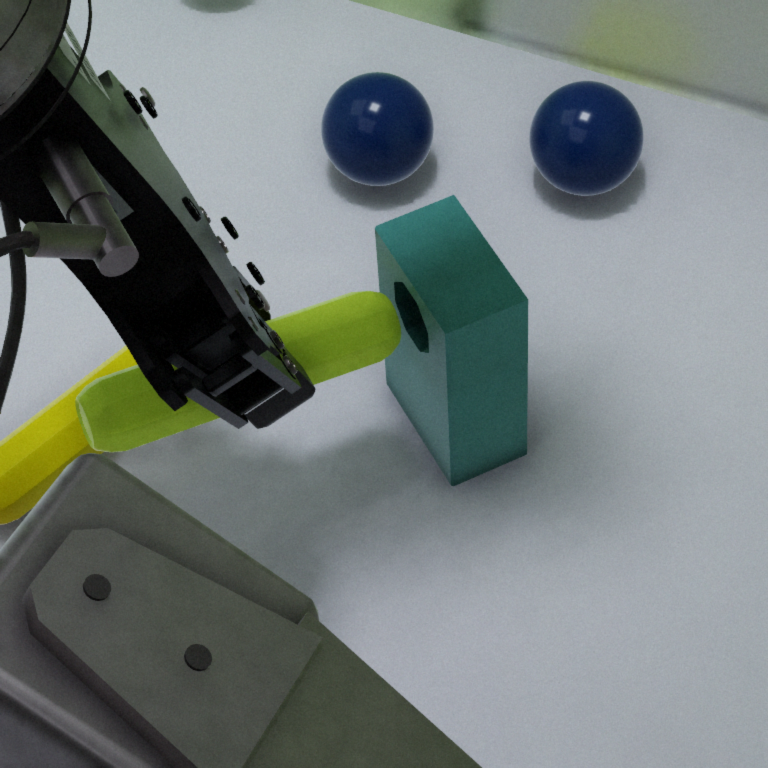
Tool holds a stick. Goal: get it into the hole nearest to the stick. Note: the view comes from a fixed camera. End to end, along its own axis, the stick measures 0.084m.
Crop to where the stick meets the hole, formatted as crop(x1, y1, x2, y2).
crop(220, 200, 460, 440)
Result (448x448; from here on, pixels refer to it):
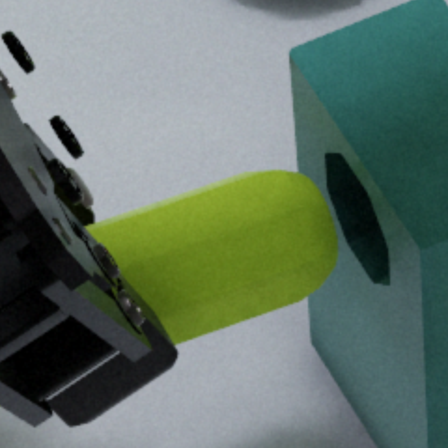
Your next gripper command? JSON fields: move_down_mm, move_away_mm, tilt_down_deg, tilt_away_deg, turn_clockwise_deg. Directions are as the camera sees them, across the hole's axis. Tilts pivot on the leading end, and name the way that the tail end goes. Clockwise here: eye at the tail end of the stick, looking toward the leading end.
{"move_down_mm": 1.8, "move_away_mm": -2.6, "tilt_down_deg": 3, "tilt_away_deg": 3, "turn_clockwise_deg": 0}
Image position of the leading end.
(318, 220)
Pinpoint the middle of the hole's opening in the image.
(357, 218)
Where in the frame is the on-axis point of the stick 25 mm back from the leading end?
(153, 277)
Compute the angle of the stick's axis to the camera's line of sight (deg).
72°
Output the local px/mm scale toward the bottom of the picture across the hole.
7.2
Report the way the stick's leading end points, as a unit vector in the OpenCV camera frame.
[0.90, -0.32, 0.29]
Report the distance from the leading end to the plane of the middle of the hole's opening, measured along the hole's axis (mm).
4.6 mm
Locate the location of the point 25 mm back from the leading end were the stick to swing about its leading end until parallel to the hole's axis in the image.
(155, 287)
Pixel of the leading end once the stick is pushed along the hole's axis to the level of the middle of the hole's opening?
(347, 208)
